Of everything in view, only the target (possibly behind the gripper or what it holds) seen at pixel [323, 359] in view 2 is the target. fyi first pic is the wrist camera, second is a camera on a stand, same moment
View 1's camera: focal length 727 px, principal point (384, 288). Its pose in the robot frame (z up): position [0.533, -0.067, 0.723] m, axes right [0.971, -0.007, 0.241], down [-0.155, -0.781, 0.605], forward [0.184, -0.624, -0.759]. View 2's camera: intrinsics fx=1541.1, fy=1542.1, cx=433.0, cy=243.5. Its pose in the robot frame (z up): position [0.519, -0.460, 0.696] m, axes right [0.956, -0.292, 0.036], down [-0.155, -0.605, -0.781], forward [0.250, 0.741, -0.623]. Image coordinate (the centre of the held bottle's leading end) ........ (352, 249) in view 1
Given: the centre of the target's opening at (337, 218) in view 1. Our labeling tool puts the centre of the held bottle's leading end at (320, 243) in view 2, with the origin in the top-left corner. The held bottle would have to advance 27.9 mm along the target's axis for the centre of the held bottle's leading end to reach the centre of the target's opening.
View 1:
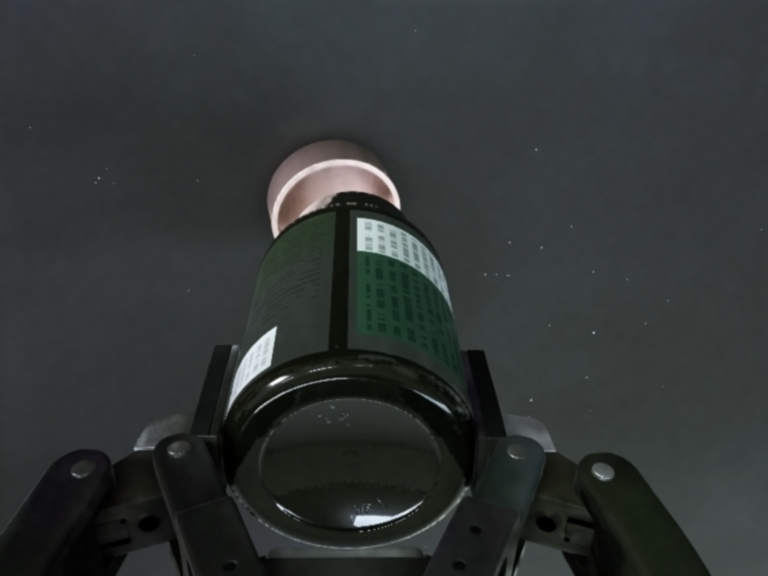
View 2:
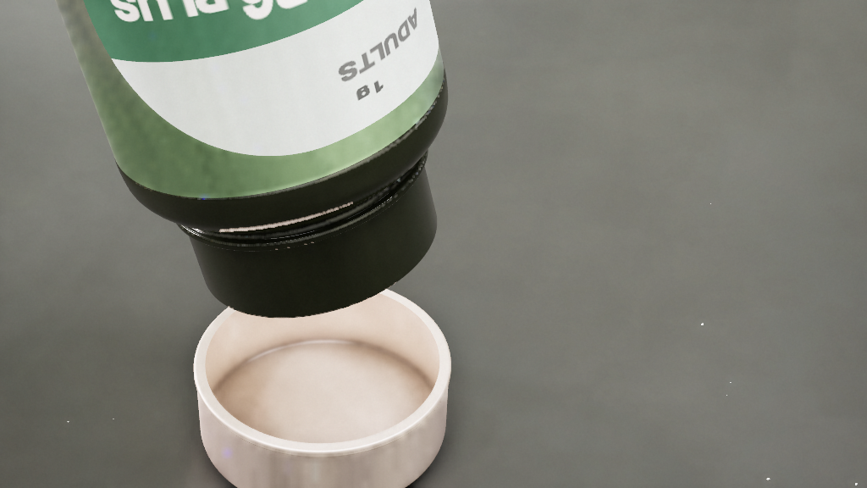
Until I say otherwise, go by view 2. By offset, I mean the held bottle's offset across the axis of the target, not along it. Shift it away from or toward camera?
Toward
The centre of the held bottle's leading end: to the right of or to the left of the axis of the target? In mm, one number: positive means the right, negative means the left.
0
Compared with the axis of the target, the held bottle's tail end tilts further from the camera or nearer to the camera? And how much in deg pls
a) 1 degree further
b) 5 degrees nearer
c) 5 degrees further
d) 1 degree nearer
c
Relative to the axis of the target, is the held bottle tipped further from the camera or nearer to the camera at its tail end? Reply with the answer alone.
Further
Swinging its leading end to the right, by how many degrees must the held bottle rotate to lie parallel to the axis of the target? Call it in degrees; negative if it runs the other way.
-13
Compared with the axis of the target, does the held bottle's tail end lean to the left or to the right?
Left
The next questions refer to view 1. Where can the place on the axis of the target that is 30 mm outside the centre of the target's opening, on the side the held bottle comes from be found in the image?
(352, 260)
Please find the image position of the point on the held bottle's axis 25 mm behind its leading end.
(352, 283)
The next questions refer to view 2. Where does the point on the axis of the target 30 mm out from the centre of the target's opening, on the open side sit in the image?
(321, 247)
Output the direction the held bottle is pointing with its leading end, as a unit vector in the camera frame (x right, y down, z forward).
[0.20, 0.80, 0.56]
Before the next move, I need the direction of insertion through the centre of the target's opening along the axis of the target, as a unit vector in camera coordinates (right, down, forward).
[-0.04, 0.78, 0.62]
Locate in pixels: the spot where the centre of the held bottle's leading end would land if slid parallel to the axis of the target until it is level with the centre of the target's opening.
(321, 347)
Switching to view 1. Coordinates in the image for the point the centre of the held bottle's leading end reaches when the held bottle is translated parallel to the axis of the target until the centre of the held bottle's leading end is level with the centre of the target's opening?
(338, 210)
